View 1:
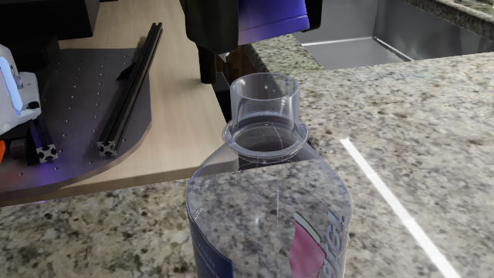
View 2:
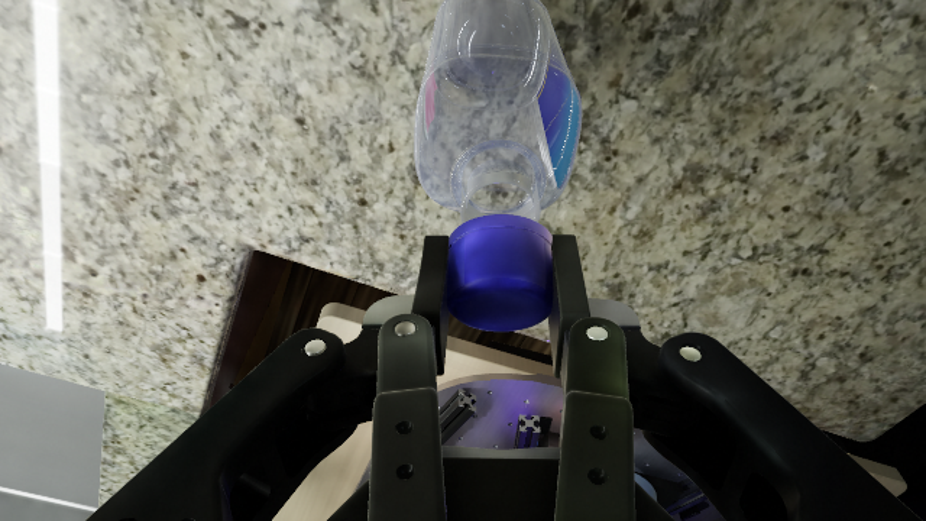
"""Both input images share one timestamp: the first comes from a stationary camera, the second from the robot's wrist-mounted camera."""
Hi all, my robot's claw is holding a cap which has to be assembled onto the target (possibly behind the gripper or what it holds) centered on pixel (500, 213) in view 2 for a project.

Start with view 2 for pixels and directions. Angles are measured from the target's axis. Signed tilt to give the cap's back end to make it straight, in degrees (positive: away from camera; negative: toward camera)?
-20°
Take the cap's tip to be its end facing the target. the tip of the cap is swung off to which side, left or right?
right
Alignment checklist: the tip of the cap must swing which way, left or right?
left
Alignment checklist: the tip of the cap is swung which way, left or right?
right
